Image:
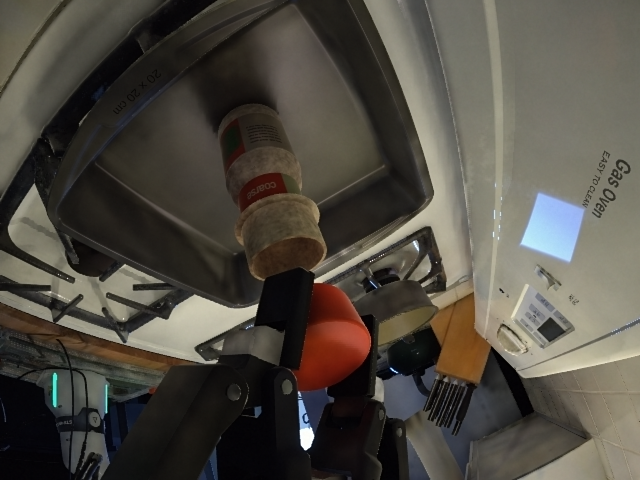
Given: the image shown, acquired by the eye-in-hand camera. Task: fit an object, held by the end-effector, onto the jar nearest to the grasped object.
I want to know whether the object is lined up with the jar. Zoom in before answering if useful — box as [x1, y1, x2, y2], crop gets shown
[160, 190, 400, 430]
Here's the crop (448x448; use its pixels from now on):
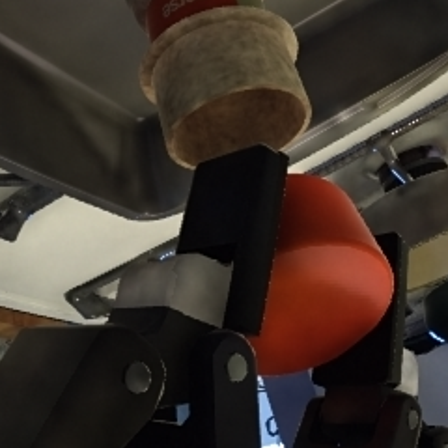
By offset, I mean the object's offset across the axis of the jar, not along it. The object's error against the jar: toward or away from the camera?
Away
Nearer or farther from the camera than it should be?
farther
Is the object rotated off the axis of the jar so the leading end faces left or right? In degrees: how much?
Left, 4 deg
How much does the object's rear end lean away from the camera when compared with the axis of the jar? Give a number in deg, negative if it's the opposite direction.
-24
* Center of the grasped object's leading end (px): (270, 246)
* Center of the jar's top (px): (240, 132)
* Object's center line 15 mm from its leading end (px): (289, 292)
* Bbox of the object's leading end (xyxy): [179, 171, 356, 308]
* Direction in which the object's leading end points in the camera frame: [-0.31, -0.48, 0.82]
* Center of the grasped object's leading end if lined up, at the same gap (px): (273, 242)
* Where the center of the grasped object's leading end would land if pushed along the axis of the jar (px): (238, 137)
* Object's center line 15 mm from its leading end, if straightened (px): (289, 305)
